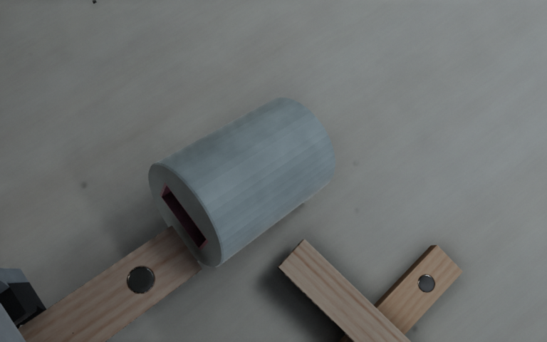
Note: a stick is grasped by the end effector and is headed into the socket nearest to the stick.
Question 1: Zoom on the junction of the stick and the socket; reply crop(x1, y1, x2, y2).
crop(10, 52, 300, 342)
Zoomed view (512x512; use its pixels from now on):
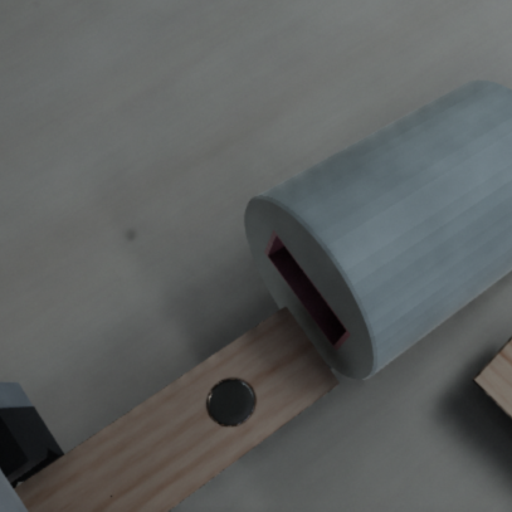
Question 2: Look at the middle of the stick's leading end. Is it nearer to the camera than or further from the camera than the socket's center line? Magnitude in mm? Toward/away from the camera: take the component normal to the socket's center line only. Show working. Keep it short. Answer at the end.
Leading end at [310, 346], socket at [305, 291]
Gap along the axis ≈ 2.0 mm
Pushed straight in, it lands at [319, 340]
Its miss has a component of 15.7 px further from the camera
Scale that way ≈ 1.74 px/mm
Offset = 15.7 / 1.74 = 9.0 mm
Answer: 9.0 mm further
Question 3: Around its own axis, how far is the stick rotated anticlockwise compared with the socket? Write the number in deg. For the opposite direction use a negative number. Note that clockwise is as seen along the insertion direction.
-5
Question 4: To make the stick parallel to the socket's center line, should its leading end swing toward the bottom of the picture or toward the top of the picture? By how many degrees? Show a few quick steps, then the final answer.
Leading end at [310, 346]
30 mm back along its center line: [166, 449]
If it were straight, that would be at [165, 446]
The difference has a component of 3.4 px toward the bottom of the picture
At about 5.86 px/mm, that's 3.4 / 5.86 = 0.6 mm
Its rear end leans asin(0.6 / 30) = 1° that way, so its leading end points toward the top of the picture
Answer: 1° down
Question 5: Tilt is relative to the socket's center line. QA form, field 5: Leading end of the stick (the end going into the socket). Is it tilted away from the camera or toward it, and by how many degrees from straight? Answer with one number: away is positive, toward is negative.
-7°
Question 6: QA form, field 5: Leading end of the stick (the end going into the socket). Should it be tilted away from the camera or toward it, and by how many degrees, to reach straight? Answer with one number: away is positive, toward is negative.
7°
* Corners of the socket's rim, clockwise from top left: [276, 234], [346, 330], [333, 346], [267, 255]
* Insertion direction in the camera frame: [0.71, -0.47, 0.53]
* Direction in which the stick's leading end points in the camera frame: [0.75, -0.52, 0.42]
